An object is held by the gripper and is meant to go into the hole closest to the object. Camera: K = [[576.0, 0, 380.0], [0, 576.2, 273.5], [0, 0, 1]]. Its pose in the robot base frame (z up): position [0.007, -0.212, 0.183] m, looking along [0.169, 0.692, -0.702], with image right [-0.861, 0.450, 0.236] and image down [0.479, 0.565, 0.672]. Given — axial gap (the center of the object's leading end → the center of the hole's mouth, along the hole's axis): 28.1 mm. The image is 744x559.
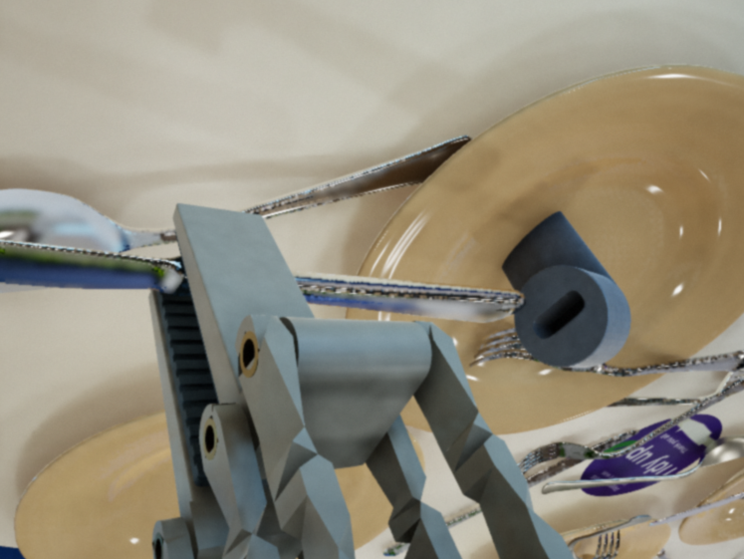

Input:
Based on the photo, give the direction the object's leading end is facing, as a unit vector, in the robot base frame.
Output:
[-0.57, 0.81, -0.12]

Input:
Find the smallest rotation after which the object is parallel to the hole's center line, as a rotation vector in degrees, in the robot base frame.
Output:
[-6, -6, -9]

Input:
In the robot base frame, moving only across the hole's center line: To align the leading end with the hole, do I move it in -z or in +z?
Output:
+z

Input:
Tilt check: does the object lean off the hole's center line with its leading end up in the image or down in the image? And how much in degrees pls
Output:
1.8 degrees up

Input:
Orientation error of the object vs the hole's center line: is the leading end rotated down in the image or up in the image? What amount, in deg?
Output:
1.8 degrees up

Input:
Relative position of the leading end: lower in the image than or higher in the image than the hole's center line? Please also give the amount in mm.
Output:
0 mm

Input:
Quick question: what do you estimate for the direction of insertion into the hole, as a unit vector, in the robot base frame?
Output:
[-0.41, 0.87, -0.26]

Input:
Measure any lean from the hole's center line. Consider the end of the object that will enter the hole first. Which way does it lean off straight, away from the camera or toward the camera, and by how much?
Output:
Toward the camera, 12.2°

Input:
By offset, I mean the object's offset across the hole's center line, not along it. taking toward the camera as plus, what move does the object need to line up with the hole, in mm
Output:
+2 mm

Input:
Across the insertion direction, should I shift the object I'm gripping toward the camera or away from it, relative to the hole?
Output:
I should shift it toward the camera.

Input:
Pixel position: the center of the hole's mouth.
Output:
(558, 315)

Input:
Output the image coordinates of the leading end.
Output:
(514, 308)

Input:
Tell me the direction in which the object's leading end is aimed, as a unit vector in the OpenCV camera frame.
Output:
[0.82, 0.11, 0.56]

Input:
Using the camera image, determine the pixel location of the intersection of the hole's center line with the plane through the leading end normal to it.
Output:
(519, 309)

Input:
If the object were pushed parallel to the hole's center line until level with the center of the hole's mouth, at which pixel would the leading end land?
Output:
(554, 314)
